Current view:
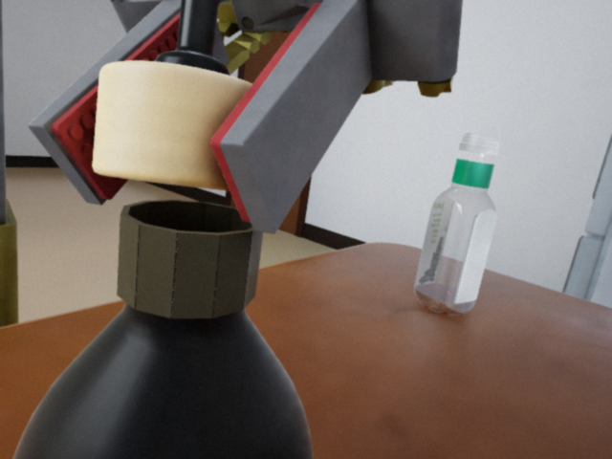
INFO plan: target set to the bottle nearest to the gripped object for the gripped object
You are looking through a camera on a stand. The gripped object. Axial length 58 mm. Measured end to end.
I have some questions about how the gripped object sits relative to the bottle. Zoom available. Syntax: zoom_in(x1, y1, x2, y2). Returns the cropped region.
zoom_in(0, 0, 360, 360)
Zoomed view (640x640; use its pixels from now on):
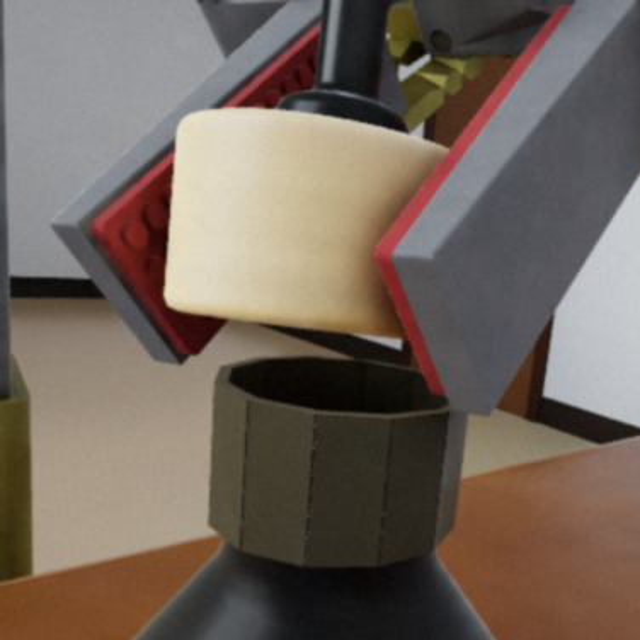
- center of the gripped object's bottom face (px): (325, 327)
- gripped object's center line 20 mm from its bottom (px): (340, 169)
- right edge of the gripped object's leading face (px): (468, 344)
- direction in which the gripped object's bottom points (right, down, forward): [-0.12, 0.99, 0.09]
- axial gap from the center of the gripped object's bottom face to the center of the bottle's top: 6.5 mm
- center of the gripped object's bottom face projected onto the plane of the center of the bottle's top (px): (321, 377)
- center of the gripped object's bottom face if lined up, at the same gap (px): (351, 333)
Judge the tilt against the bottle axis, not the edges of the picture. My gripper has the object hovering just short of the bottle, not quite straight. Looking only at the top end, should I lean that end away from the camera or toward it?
Toward the camera.
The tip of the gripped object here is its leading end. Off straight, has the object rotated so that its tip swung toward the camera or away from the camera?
Toward the camera
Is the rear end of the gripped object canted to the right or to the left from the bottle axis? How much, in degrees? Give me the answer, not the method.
1 deg right
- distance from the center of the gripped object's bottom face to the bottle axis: 3.9 mm
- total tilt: 9 deg
